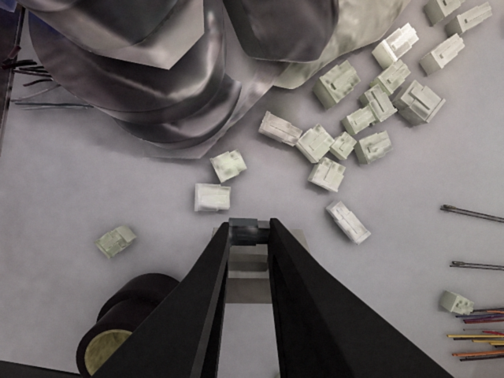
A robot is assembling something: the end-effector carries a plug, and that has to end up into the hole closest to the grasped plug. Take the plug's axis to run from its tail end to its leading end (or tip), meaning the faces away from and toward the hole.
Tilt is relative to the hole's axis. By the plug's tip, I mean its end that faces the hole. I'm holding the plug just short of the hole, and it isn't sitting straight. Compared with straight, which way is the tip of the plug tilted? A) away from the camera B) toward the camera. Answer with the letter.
B
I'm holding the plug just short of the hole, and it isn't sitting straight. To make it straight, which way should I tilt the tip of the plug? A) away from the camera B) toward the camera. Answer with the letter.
A
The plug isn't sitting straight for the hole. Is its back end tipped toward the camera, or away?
Away
